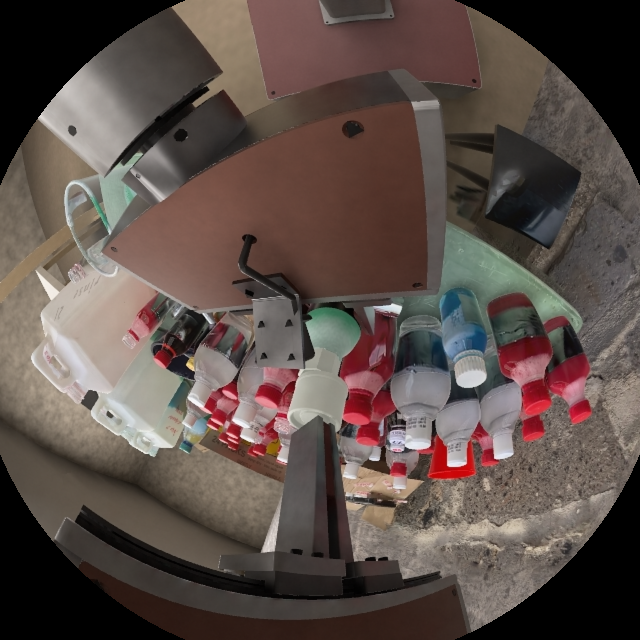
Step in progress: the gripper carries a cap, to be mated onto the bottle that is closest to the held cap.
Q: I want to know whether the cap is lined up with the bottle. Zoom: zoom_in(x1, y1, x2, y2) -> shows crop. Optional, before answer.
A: zoom_in(250, 330, 380, 460)
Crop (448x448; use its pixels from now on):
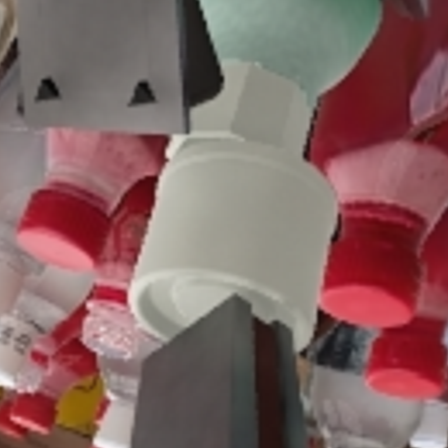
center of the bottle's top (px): (229, 169)
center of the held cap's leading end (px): (249, 193)
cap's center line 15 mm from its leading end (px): (232, 264)
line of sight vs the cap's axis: 53 degrees
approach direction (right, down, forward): [0.25, -0.68, 0.69]
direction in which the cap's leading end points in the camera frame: [0.19, -0.59, 0.79]
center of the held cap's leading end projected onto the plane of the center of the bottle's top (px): (264, 144)
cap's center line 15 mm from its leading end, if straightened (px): (227, 269)
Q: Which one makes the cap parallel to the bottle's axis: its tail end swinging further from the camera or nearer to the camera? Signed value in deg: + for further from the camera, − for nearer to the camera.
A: 8
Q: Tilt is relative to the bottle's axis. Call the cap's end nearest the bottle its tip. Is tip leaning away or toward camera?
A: away
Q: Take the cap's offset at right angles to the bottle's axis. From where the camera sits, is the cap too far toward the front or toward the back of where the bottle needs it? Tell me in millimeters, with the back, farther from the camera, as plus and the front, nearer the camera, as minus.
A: -12.3 mm
